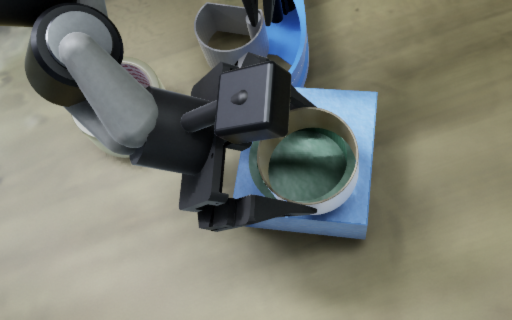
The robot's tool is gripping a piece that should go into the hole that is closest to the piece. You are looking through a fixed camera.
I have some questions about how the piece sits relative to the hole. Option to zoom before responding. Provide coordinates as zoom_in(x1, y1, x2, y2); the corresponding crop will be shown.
zoom_in(200, 70, 400, 270)
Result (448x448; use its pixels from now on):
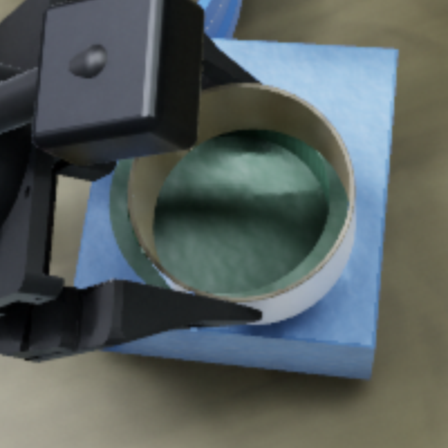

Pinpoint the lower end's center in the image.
(250, 223)

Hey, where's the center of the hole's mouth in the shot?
(227, 196)

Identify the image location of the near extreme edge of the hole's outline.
(242, 292)

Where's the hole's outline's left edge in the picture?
(127, 213)

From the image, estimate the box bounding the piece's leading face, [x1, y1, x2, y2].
[149, 125, 354, 324]

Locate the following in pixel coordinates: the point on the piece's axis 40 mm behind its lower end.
(241, 195)

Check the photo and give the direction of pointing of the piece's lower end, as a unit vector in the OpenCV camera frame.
[0.18, 0.26, 0.95]

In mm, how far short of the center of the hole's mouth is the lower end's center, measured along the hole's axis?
5.9 mm

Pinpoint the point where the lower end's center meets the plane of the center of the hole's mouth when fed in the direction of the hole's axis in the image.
(251, 228)

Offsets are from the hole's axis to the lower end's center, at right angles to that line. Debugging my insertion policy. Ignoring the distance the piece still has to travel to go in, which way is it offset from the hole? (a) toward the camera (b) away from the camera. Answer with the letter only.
a

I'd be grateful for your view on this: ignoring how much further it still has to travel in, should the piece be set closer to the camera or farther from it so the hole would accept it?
farther

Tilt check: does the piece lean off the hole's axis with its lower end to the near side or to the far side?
far side

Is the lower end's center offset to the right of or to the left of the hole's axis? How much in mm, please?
right, 7.4 mm

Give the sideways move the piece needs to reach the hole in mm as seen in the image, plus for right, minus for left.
-7.4 mm

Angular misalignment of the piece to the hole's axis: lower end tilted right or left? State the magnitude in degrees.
right, 3 degrees

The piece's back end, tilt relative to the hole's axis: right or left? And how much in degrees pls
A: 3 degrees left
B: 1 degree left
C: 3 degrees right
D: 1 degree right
A
